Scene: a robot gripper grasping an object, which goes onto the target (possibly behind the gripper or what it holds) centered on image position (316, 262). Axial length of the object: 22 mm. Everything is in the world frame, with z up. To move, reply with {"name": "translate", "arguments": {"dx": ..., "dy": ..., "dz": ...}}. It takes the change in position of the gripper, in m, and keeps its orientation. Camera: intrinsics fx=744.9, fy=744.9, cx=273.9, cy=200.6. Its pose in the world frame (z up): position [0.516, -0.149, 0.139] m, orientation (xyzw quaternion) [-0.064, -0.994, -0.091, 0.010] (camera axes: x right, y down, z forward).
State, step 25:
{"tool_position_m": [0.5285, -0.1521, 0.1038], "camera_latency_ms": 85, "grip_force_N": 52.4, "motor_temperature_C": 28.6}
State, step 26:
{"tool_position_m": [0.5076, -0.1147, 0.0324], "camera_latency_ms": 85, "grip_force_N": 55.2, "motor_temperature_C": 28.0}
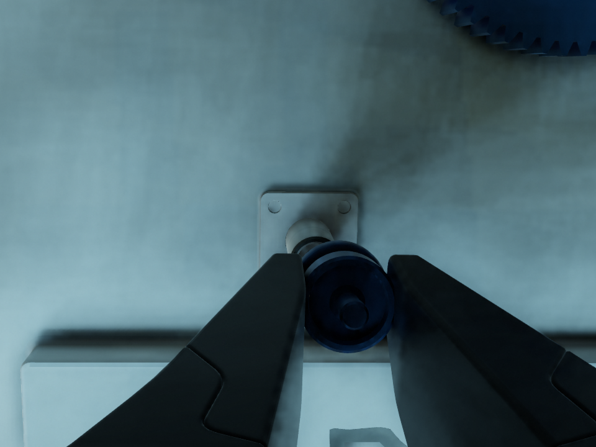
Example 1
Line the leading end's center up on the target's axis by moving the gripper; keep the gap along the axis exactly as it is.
{"name": "translate", "arguments": {"dx": 0.0029, "dy": -0.0037, "dz": 0.0000}}
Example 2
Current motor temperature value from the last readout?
28.0 C
